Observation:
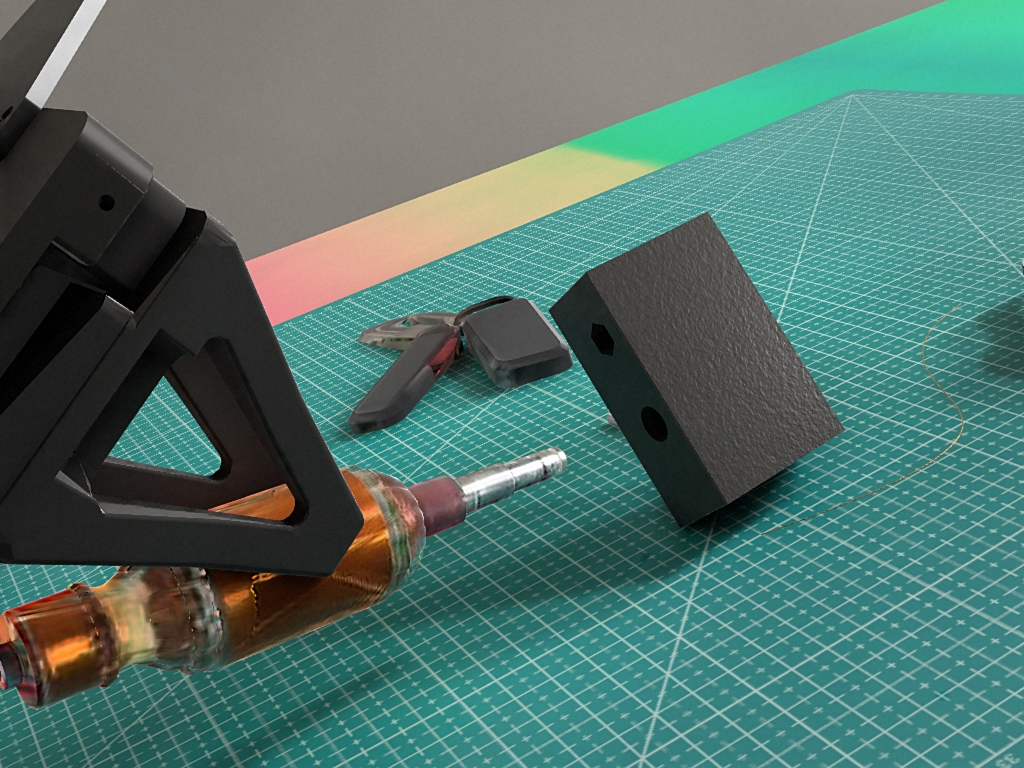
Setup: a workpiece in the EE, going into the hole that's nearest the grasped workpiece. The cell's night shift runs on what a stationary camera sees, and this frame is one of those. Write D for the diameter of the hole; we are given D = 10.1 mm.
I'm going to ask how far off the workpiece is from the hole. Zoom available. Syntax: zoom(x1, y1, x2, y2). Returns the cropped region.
zoom(440, 280, 710, 550)
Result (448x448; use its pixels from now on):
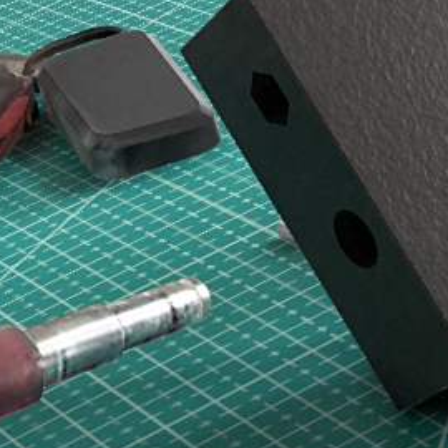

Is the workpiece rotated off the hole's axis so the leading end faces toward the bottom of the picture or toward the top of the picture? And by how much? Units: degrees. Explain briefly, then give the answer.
Leading end at [199, 297]
30 mm back along its center line: [35, 358]
If it were straight, that would be at [35, 390]
The difference has a component of 27.4 px toward the top of the picture
At about 7.12 px/mm, that's 27.4 / 7.12 = 3.8 mm
Its rear end leans asin(3.8 / 30) = 7° that way, so its leading end points toward the bottom of the picture
Answer: Down, 7°

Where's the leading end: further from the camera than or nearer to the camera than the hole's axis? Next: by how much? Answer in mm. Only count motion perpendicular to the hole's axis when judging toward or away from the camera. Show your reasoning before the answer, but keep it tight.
Leading end at [199, 297], hole at [355, 239]
Gap along the axis ≈ 30.8 mm
Pushed straight in, it lands at [355, 208]
Its miss has a component of 15.7 px nearer to the camera
Scale that way ≈ 3.36 px/mm
Offset = 15.7 / 3.36 = 4.7 mm
Answer: Nearer, 4.7 mm

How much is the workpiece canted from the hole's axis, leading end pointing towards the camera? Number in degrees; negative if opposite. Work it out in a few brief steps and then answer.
If it were straight, the workpiece would be seen about 63° from end-on
It's seen about 55° from end-on
Its rear end leans 63 - 55 = 8° nearer to the camera, so its leading end points further from the camera
Answer: -8

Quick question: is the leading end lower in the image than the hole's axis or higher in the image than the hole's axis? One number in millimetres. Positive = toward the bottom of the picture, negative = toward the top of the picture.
-4.0

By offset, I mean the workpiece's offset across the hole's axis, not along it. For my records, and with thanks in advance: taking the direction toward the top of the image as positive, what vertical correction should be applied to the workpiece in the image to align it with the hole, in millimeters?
-4.0 mm

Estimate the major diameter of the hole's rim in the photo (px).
65 px

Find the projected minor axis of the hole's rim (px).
34 px

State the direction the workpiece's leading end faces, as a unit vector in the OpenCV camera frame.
[0.79, -0.26, 0.56]
